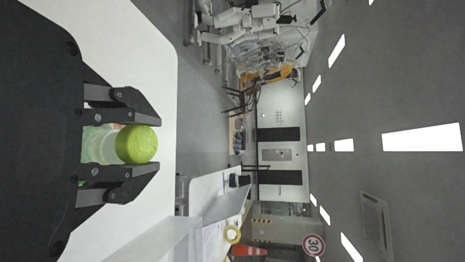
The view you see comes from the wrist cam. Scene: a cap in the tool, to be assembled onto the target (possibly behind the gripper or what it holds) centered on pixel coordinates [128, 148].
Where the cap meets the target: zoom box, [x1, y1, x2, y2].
[70, 110, 170, 210]
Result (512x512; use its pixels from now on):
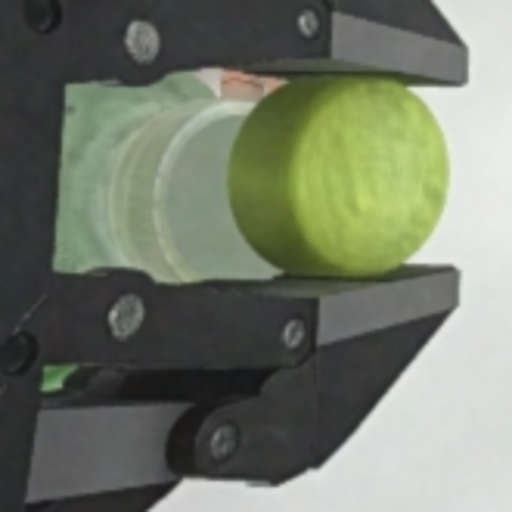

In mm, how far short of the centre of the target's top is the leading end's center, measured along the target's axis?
3 mm

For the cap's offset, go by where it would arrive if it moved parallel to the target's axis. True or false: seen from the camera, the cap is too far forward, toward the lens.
False

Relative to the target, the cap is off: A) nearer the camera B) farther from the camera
B

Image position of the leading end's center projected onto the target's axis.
[312, 197]

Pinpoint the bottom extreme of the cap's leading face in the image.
[320, 277]

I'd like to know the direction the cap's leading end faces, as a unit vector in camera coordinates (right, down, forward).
[-0.92, 0.03, 0.38]

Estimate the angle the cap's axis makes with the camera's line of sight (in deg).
39°

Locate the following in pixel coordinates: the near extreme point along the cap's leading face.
[225, 175]

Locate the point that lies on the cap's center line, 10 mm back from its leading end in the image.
[371, 175]

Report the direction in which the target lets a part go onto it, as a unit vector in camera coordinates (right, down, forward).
[-0.98, 0.04, 0.22]

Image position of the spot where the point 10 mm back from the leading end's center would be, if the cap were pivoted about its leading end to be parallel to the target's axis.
[380, 174]

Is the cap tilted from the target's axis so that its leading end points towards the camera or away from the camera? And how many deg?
away, 10°

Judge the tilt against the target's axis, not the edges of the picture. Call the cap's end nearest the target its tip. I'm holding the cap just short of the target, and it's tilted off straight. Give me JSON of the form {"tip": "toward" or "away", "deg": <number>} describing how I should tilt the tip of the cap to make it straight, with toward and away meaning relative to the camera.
{"tip": "toward", "deg": 10}

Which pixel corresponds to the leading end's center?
[323, 175]

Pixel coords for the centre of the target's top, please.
[297, 198]

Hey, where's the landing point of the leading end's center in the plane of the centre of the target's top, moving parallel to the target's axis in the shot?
[308, 175]
